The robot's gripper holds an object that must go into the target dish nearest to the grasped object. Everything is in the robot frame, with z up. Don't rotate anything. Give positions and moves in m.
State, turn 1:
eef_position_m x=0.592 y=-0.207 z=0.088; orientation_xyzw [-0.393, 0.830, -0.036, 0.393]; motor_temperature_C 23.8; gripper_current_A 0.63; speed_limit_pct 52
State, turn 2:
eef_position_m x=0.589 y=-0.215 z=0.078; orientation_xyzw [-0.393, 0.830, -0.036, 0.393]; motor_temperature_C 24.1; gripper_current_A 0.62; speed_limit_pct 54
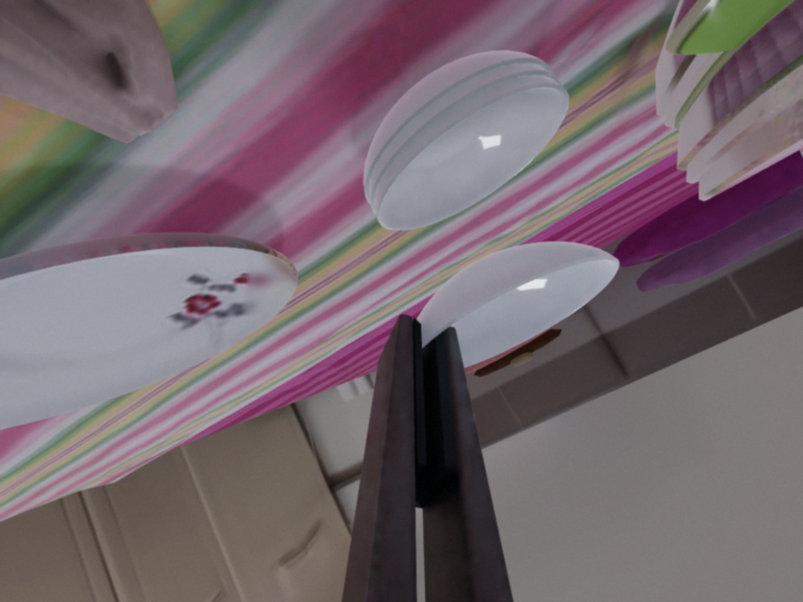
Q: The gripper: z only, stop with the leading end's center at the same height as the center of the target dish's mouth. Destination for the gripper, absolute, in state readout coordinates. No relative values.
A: x=0.589 y=-0.215 z=0.040
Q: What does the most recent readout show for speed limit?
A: 54%
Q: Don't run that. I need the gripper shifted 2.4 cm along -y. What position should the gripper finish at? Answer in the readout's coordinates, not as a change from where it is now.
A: x=0.589 y=-0.239 z=0.078
